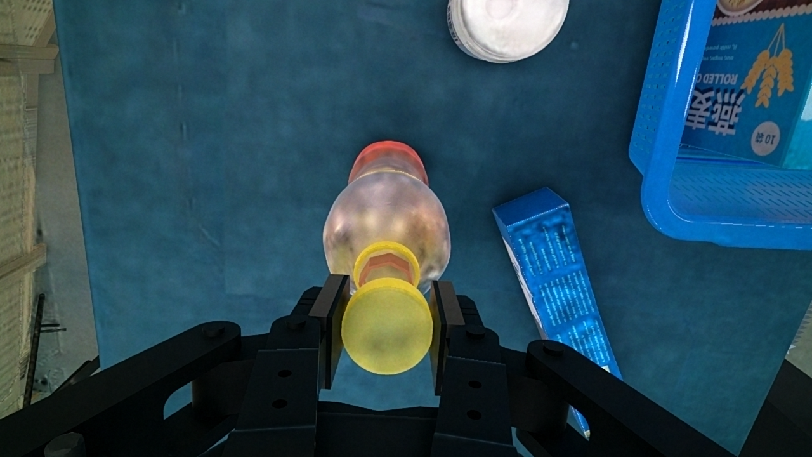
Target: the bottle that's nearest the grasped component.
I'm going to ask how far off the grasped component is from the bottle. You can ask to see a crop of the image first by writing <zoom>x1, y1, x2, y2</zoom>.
<zoom>260, 200, 460, 400</zoom>
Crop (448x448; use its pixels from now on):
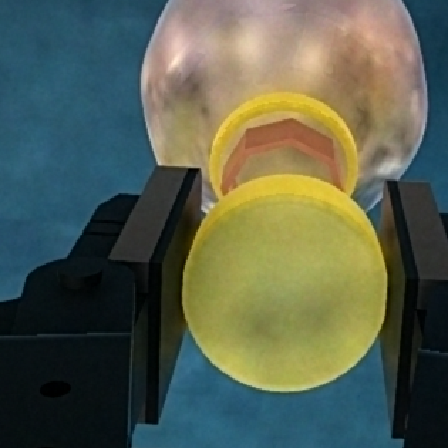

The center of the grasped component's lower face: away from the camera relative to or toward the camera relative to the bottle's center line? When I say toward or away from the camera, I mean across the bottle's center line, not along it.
Toward

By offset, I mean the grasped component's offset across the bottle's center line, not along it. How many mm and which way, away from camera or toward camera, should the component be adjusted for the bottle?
7.1 mm away from the camera.

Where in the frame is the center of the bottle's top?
(283, 195)

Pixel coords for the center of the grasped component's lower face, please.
(286, 265)

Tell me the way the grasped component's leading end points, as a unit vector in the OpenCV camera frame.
[-0.03, -0.11, 0.99]

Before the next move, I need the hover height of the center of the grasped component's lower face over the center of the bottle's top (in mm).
37.2

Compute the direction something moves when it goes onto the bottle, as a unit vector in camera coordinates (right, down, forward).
[-0.03, -0.34, 0.94]

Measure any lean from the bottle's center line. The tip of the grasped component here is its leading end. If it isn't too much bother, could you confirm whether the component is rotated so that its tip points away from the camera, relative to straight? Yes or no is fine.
Yes

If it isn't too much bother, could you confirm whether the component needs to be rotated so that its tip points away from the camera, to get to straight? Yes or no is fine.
No

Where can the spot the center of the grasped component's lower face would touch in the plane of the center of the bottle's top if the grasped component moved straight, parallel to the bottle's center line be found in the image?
(287, 161)

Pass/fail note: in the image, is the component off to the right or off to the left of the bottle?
Off to the right

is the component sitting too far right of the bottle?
yes

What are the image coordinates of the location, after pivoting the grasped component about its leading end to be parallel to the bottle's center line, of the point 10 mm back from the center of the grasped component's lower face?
(285, 301)
